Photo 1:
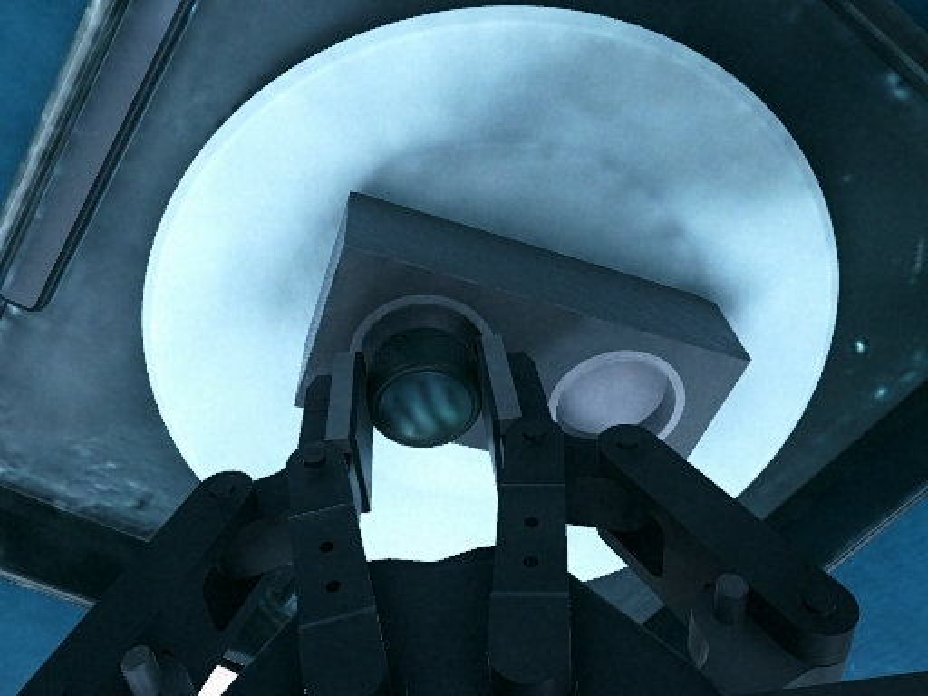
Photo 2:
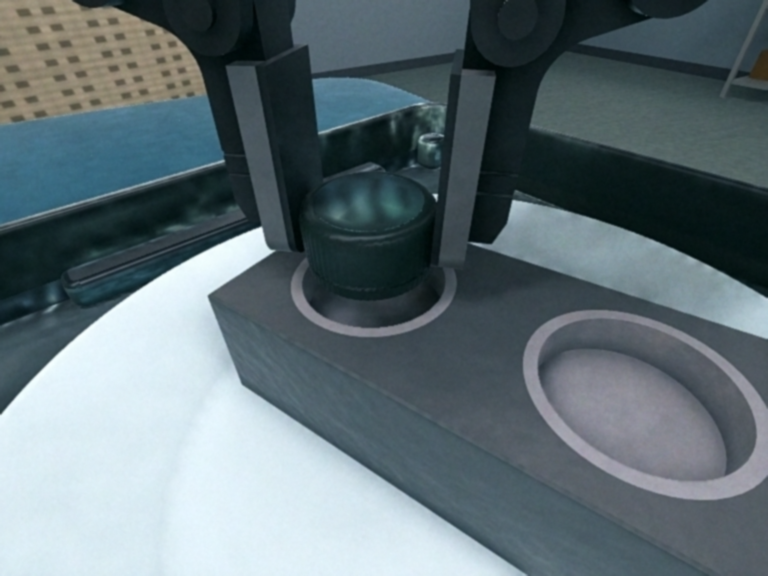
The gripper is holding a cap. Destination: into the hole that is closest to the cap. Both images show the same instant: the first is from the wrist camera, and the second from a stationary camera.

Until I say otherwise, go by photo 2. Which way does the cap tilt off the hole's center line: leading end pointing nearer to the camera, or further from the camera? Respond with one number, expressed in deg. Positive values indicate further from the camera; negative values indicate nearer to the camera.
3
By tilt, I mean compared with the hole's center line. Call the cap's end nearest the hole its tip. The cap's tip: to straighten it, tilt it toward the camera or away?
Toward, by 3°.
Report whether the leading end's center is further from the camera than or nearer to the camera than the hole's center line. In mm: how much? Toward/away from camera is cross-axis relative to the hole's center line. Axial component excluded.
further, 0.1 mm
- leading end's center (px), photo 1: (422, 370)
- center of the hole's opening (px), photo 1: (423, 358)
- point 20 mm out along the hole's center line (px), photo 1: (425, 403)
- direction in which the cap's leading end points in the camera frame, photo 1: [-0.09, -0.59, 0.80]
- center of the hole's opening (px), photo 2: (373, 277)
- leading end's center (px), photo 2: (371, 258)
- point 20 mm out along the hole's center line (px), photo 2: (370, 202)
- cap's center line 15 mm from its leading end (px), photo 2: (368, 202)
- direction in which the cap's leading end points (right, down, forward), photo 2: [0.01, 0.74, 0.68]
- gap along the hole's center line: 5.4 mm
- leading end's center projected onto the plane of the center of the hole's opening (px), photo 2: (372, 277)
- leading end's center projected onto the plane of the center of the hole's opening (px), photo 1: (422, 358)
